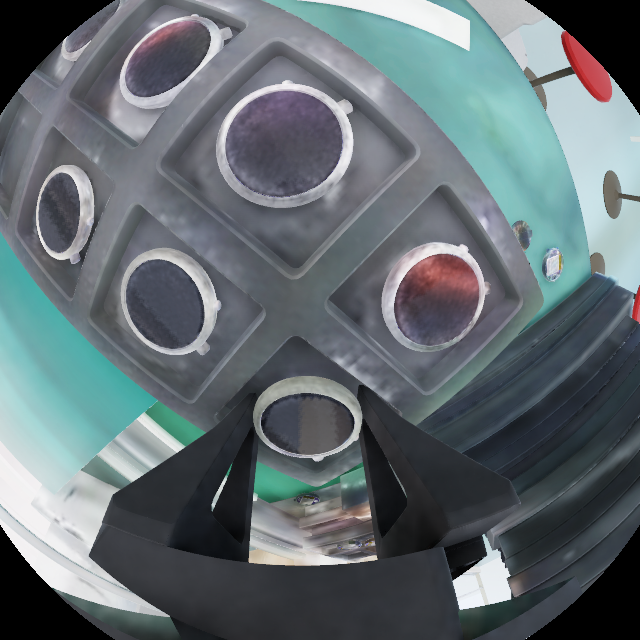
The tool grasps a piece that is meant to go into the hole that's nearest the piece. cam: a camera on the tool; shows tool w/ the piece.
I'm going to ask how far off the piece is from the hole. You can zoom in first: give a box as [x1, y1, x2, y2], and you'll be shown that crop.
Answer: [150, 220, 470, 540]
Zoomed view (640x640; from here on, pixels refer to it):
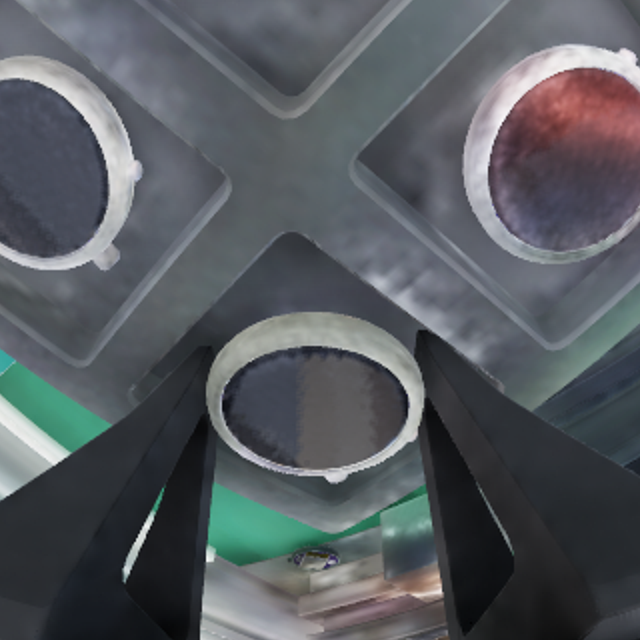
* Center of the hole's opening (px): (314, 403)
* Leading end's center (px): (315, 389)
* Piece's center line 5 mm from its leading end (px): (315, 406)
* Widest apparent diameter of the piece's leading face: 207 px
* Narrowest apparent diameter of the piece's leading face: 145 px
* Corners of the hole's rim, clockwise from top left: (289, 223), (509, 390), (331, 509), (122, 398)
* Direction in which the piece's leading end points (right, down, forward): [-0.03, -0.41, 0.91]
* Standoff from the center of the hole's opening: 0.8 mm
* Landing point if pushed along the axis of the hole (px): (315, 387)
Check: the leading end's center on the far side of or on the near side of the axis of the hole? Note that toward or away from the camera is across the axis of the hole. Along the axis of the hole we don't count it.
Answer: Near side
